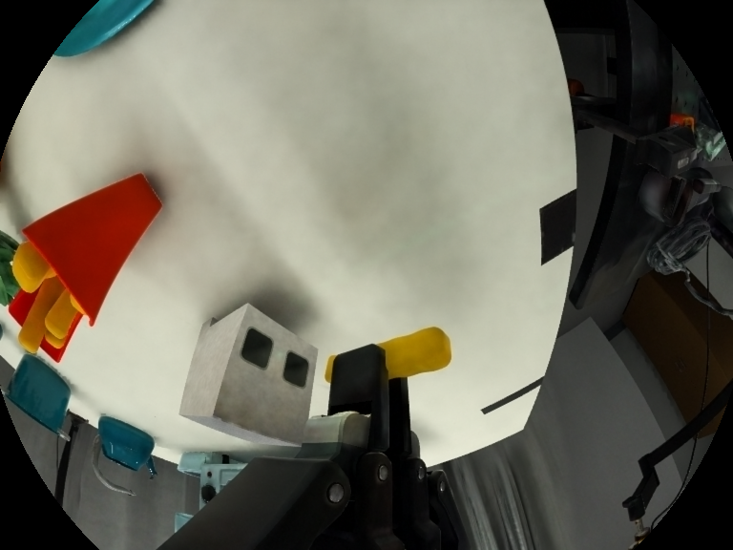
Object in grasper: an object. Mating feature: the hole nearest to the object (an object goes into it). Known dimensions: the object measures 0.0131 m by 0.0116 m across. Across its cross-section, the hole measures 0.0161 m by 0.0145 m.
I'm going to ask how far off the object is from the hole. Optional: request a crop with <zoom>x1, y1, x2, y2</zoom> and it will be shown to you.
<zoom>190, 290, 400, 500</zoom>
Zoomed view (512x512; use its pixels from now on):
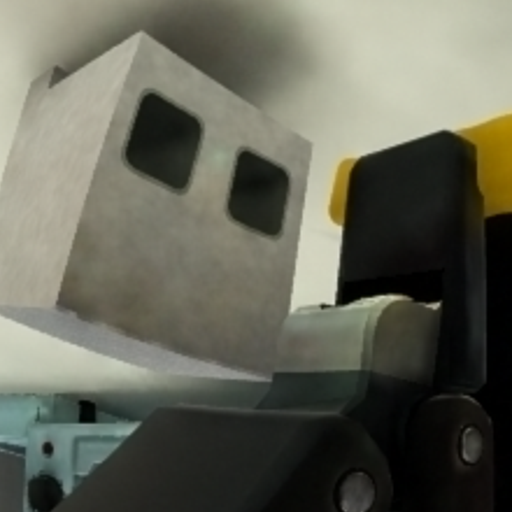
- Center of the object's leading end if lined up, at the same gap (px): (349, 169)
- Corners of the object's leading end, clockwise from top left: (332, 160), (369, 182), (360, 240), (320, 220)

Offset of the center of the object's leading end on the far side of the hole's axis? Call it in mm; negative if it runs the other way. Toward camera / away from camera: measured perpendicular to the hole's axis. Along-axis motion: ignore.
-3.2

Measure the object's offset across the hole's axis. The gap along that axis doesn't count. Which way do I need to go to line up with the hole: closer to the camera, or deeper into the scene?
Deeper into the scene.

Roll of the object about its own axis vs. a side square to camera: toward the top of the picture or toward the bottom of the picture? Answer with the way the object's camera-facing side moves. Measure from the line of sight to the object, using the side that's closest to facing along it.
Up
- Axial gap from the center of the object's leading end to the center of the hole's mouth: 24.9 mm
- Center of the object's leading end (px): (346, 200)
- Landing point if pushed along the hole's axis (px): (255, 221)

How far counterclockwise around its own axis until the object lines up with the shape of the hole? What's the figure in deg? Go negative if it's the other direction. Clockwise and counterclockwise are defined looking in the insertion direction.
2
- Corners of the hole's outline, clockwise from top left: (240, 144), (290, 173), (279, 241), (225, 215)
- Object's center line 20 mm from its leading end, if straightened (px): (438, 176)
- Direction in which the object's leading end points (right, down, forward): [-0.80, 0.36, 0.48]
